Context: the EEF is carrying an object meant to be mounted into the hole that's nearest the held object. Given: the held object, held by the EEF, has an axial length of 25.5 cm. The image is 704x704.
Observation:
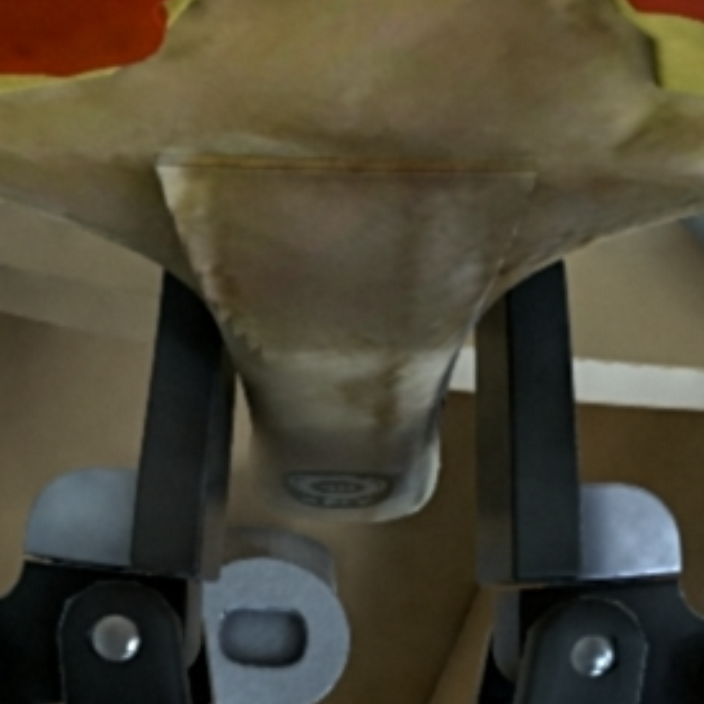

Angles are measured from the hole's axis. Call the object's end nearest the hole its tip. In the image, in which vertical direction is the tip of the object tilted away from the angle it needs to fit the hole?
Up

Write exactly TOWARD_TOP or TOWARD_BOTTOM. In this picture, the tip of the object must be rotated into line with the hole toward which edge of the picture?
TOWARD_BOTTOM

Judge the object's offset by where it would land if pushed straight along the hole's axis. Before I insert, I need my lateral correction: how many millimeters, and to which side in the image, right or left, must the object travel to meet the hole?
2.6 mm, left

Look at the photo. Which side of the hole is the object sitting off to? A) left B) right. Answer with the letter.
B

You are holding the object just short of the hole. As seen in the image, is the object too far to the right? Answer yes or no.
Yes

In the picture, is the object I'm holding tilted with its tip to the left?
No

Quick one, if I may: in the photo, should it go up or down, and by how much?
Down, 6.8 mm
